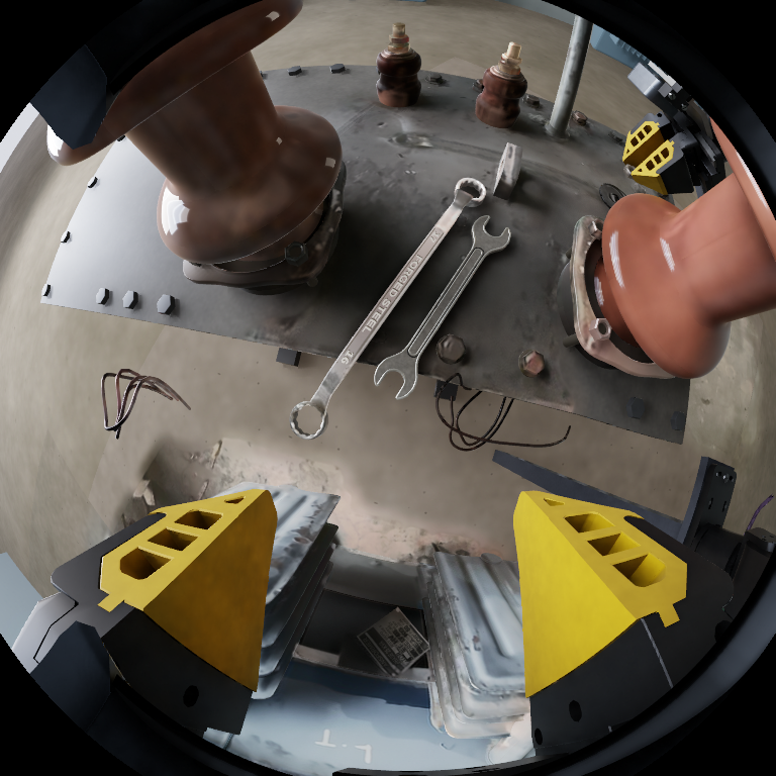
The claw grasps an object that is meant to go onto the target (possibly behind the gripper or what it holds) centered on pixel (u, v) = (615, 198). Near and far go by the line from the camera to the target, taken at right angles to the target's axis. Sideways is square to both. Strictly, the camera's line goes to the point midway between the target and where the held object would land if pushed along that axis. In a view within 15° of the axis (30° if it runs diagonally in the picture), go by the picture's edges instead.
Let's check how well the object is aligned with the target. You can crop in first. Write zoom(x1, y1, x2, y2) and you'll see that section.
zoom(560, 130, 670, 240)
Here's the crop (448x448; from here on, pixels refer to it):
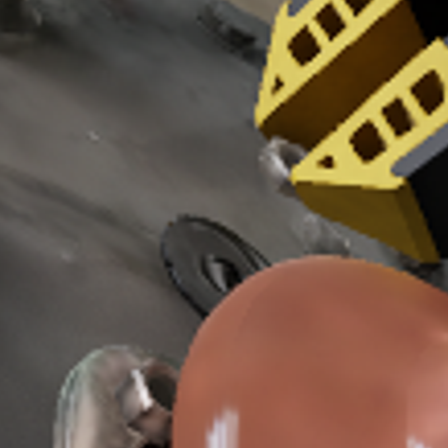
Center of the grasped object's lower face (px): [282, 175]
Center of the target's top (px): [228, 276]
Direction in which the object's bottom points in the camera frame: [0.12, 0.04, 0.99]
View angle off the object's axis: 55°
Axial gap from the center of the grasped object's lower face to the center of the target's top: 31.2 mm
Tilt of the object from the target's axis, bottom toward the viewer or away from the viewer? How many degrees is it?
5° away
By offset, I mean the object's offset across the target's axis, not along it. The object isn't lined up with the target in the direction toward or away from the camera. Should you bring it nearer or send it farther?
Nearer
